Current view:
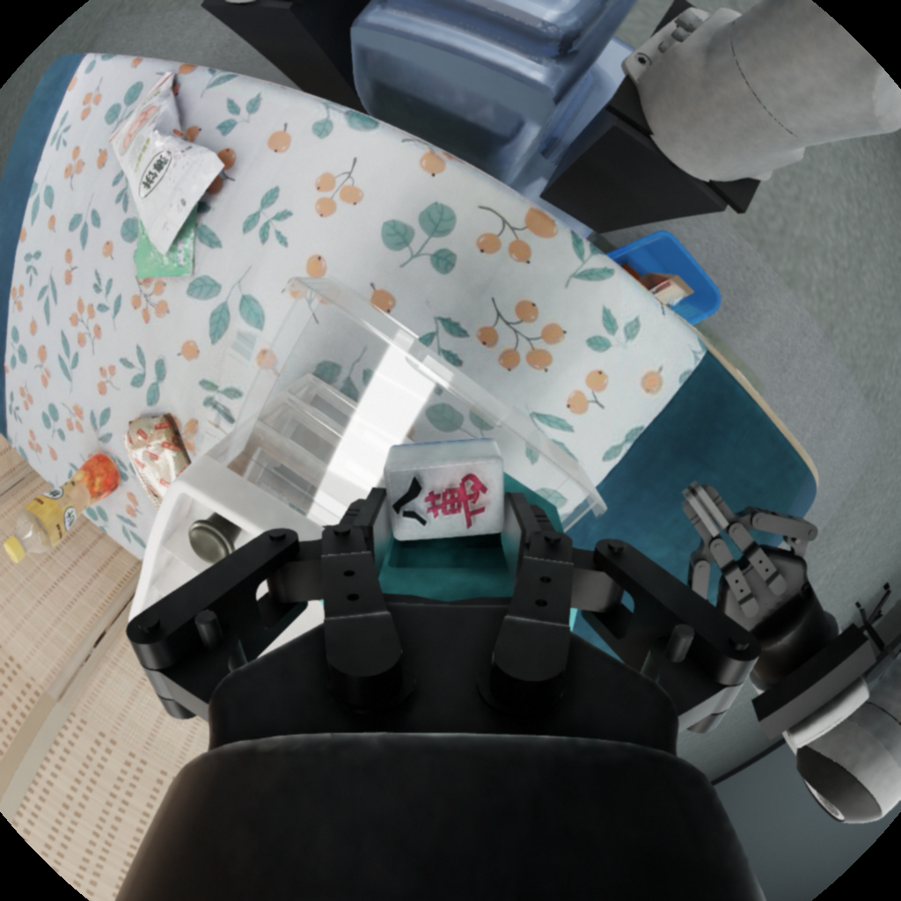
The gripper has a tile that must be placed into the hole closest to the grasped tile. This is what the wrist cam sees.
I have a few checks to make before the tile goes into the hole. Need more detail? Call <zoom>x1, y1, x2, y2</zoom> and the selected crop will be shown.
<zoom>360, 380, 560, 580</zoom>
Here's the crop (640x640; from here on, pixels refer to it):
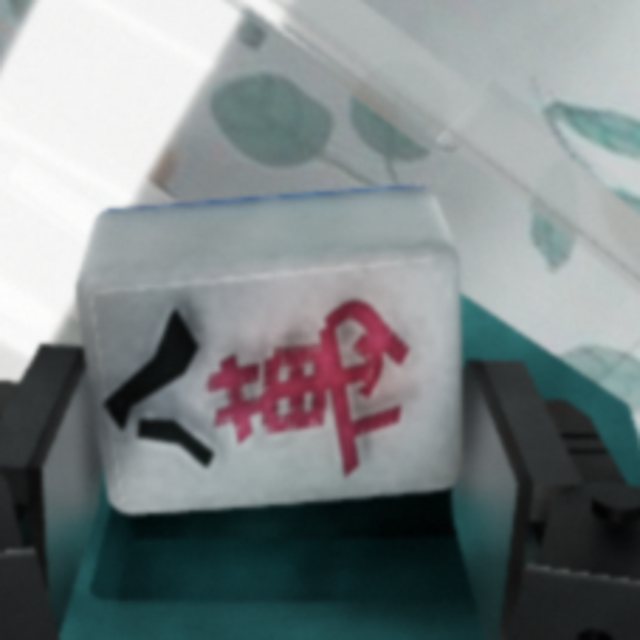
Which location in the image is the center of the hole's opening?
[288, 533]
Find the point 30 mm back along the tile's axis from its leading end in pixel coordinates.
[265, 249]
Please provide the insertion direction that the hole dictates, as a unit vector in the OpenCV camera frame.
[0.05, 0.90, 0.43]
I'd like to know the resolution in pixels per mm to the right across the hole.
7.8
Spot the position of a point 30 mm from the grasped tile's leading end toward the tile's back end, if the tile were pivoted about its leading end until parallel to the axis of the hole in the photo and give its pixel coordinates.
[269, 256]
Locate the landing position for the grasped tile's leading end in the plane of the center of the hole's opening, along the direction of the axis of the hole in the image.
[287, 510]
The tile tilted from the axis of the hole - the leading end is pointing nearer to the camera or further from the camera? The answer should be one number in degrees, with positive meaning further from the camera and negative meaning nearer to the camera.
-4
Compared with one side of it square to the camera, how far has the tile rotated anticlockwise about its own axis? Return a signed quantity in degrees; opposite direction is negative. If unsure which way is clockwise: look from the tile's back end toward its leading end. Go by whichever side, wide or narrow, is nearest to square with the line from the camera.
-1
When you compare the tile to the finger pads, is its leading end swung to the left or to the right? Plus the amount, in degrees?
right, 6 degrees
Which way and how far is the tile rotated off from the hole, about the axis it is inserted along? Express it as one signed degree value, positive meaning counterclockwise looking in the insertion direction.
+5°
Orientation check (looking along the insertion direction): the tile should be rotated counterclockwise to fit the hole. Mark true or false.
False
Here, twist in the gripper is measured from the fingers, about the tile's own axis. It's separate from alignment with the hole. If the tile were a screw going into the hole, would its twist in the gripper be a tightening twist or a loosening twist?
It would be a loosening twist of 2 degrees.
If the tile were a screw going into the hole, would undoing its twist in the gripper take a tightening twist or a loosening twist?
It would take a tightening twist of 2 degrees.
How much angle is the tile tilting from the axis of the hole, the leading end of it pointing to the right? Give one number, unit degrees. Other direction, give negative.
1
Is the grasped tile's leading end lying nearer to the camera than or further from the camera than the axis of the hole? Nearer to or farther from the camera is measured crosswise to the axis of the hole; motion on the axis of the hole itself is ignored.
further
